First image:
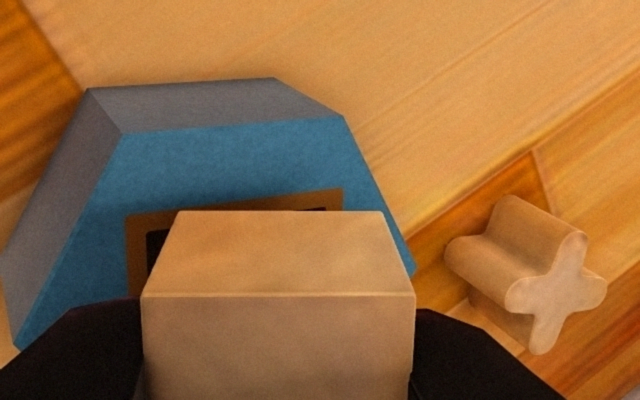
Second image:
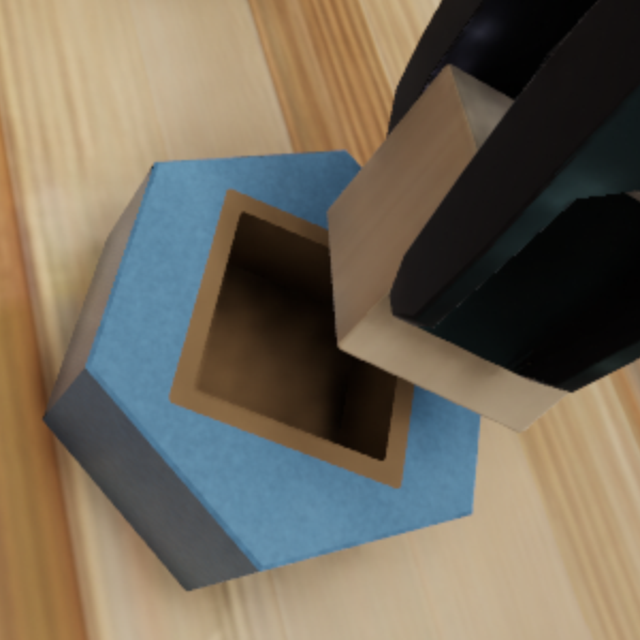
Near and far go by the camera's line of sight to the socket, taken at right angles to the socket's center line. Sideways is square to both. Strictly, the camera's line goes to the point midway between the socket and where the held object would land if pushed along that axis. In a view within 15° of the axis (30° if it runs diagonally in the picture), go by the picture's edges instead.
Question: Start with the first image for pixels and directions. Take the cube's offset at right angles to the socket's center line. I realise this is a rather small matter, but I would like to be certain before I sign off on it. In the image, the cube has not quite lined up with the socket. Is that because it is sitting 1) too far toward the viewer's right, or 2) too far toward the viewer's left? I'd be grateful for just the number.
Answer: 1
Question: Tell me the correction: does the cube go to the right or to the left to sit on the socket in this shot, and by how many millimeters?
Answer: To the left, 5.0 millimeters
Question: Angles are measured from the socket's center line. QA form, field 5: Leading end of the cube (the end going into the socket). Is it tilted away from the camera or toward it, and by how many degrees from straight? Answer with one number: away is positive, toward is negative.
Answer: 18°
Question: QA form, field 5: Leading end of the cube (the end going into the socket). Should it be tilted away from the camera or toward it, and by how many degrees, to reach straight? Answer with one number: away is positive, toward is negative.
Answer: -18°
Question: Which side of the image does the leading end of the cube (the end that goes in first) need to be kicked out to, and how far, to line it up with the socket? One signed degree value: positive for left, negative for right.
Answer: 17°
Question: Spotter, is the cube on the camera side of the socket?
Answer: Yes
